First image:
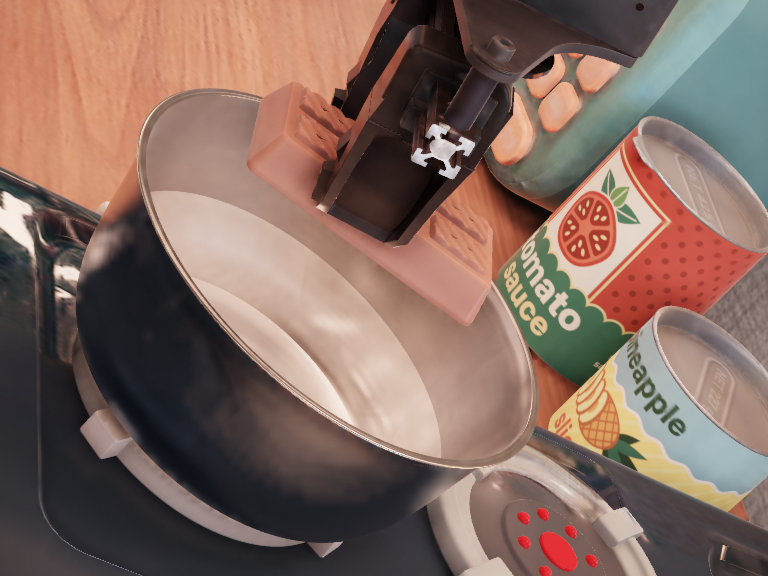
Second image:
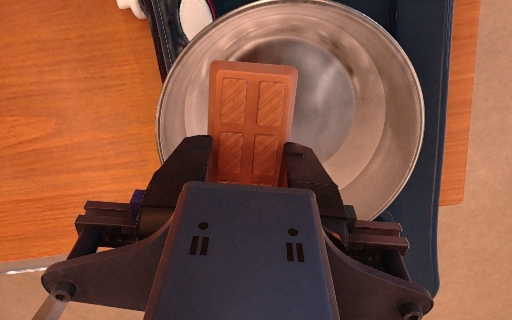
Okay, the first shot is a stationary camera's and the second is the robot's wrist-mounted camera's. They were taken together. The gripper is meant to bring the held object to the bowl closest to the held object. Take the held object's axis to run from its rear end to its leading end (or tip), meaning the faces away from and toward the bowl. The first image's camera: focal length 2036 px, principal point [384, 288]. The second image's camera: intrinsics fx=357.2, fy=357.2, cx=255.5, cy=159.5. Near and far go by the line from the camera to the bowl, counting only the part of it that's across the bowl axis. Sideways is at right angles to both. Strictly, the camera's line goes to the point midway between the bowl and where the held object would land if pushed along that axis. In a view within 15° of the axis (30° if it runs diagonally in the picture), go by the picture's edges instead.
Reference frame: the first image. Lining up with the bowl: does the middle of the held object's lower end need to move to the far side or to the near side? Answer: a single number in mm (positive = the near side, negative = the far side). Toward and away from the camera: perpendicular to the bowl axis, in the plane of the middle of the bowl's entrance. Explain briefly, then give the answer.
The first image: leading end at [363, 212], bowl at [347, 269]
The second image: leading end at [248, 144], bowl at [289, 141]
Let g be the gap along the axis, d the offset away from the first image's camera, and s the offset to the right in the first image
s ≈ -6.2 mm
In the first image it looks 12.7 mm out along the axis: 0.89 g + 0.46 d = 12.7
In the second image it looks -17.2 mm across the axis (right is positive): -0.81 d + 0.59 s = -17.2
Solving: g = 5.6 mm, d = 16.7 mm
Answer: 16.7
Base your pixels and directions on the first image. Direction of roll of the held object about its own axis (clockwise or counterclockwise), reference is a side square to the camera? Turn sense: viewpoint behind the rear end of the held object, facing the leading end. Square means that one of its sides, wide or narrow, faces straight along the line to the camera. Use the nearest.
Counterclockwise
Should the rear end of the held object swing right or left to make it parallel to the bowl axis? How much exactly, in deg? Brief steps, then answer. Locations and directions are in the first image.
Leading end at [363, 212]
10 mm back along its center line: [390, 186]
If it were straight, that would be at [388, 184]
The difference has a component of 1.8 px right
At about 4.18 px/mm, that's 1.8 / 4.18 = 0.4 mm
Its rear end leans asin(0.4 / 10) = 2° that way, so its leading end points left
Answer: Left, 2°
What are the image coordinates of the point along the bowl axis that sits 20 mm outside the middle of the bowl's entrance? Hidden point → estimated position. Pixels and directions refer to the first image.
[399, 212]
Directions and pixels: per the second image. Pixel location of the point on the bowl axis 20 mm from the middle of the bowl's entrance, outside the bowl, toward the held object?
[293, 159]
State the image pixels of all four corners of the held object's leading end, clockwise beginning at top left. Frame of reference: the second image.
[210, 59], [298, 66], [280, 216], [204, 211]
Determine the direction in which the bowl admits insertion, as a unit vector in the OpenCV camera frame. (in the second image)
[0.00, -0.40, 0.92]
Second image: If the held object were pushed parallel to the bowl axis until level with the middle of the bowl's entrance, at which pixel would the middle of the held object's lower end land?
[248, 139]
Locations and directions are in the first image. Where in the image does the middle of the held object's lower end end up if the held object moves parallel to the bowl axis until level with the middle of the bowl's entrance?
[349, 228]
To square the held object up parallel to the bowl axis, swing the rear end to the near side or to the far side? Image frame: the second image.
Far side
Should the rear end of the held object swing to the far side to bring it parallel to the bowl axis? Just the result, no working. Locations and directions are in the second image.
Yes
